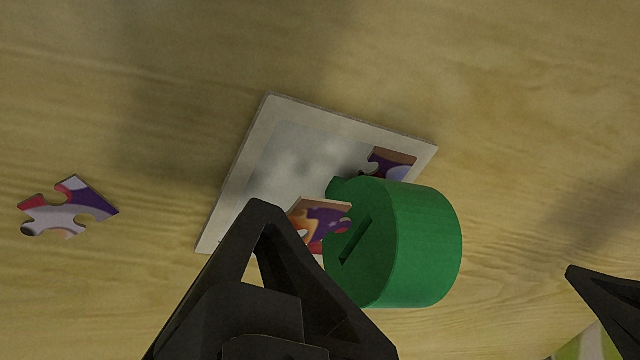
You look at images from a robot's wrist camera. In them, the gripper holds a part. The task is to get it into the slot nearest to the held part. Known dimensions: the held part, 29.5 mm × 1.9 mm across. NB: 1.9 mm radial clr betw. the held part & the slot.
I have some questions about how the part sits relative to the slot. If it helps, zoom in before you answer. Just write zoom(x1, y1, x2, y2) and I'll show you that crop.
zoom(260, 160, 410, 310)
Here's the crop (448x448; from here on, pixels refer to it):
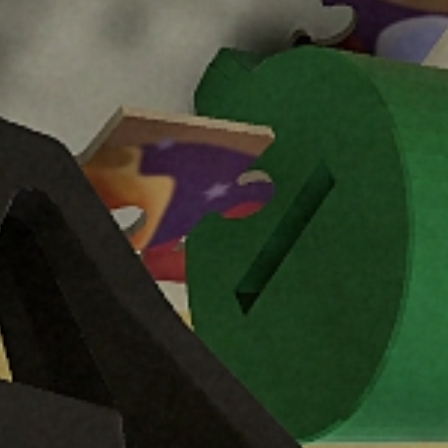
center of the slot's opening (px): (282, 239)
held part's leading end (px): (266, 197)
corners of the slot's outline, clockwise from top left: (322, 156), (336, 182), (244, 317), (233, 291)
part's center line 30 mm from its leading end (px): (122, 182)
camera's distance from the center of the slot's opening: 21.6 cm
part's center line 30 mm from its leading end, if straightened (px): (101, 180)
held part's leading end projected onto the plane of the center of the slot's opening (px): (299, 200)
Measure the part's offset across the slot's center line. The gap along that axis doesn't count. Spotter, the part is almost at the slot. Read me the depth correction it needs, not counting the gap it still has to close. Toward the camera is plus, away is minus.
-4.0 mm
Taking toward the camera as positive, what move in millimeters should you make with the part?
-4.0 mm
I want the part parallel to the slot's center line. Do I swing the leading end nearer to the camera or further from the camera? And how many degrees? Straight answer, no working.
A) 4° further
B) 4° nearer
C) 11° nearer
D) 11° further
C
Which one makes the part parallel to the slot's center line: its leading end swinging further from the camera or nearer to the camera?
nearer
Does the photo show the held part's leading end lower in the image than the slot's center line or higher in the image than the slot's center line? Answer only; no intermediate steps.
higher
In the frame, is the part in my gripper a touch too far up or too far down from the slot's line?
up
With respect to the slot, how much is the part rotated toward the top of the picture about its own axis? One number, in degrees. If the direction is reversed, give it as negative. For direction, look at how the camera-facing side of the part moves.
-5
